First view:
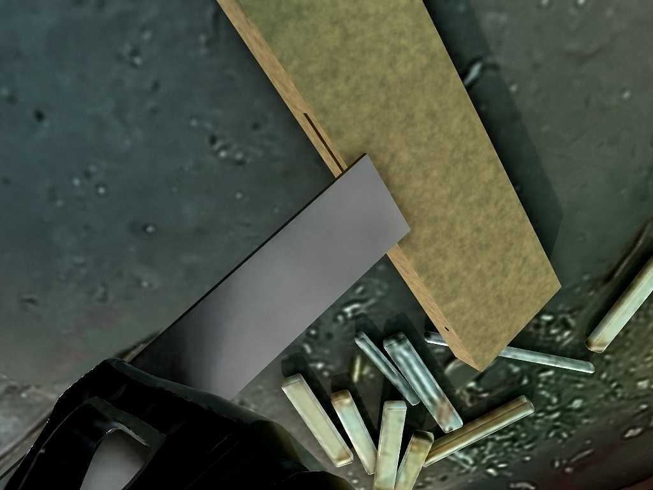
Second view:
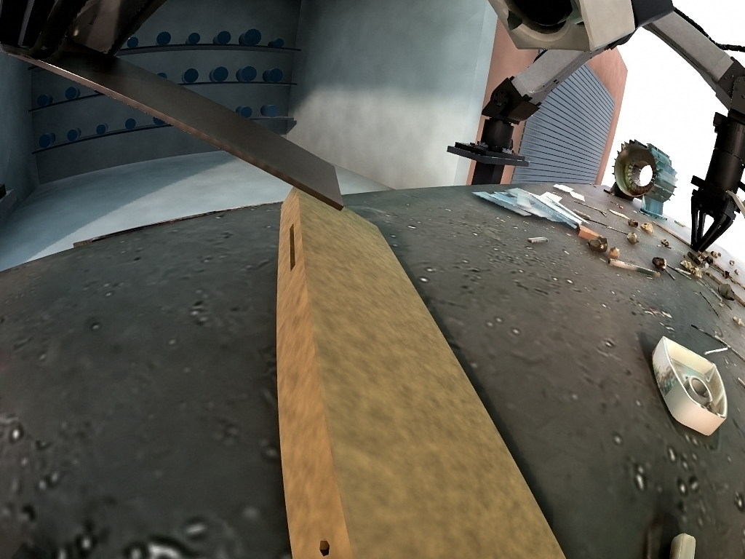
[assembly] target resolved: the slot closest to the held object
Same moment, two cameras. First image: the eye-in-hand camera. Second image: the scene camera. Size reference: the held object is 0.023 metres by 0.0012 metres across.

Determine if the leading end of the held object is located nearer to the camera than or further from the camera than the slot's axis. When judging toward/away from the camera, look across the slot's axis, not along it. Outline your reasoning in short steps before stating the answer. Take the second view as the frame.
The second view: leading end at (337, 185), slot at (292, 244)
The first view: leading end at (388, 192), slot at (331, 153)
Let g be the gap along the axis, d the offset away from the second view's camera, and s the offset downward in the second view
s ≈ -16.4 mm
In the second view it looks -2.6 mm out along the axis: 0.97 g + 0.22 d + 0.02 s = -2.6
In the first view it looks 14.8 mm across the axis (down is positive): -1.0 d - 0.09 s = 14.8
Solving: g = 0.7 mm, d = -13.3 mm
Answer: nearer
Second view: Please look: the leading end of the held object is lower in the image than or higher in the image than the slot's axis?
higher
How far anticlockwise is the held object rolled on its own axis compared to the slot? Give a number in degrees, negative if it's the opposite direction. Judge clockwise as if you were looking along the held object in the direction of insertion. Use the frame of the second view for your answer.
-6
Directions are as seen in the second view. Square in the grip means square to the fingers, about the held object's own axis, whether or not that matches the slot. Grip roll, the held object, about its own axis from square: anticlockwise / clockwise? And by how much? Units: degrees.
5° clockwise
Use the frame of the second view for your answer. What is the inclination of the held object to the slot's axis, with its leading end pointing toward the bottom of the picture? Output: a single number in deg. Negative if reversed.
-2
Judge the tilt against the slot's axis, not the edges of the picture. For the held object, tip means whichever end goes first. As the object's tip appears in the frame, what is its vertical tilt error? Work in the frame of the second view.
Tip tilted up
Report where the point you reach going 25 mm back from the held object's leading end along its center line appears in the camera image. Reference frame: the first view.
(305, 269)
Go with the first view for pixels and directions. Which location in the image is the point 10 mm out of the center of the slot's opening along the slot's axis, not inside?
(301, 179)
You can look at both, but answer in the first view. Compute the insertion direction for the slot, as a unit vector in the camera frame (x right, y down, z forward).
[0.72, -0.66, 0.21]
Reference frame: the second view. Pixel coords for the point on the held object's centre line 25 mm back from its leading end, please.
(229, 127)
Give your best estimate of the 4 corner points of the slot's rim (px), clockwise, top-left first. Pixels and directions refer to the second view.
(293, 222), (295, 264), (290, 271), (289, 228)
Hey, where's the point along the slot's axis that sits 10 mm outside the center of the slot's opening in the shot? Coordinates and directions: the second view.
(256, 226)
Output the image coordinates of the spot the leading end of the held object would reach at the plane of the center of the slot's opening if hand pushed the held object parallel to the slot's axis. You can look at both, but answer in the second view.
(340, 187)
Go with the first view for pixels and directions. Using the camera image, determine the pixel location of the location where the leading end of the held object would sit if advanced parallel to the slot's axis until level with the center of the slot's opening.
(391, 190)
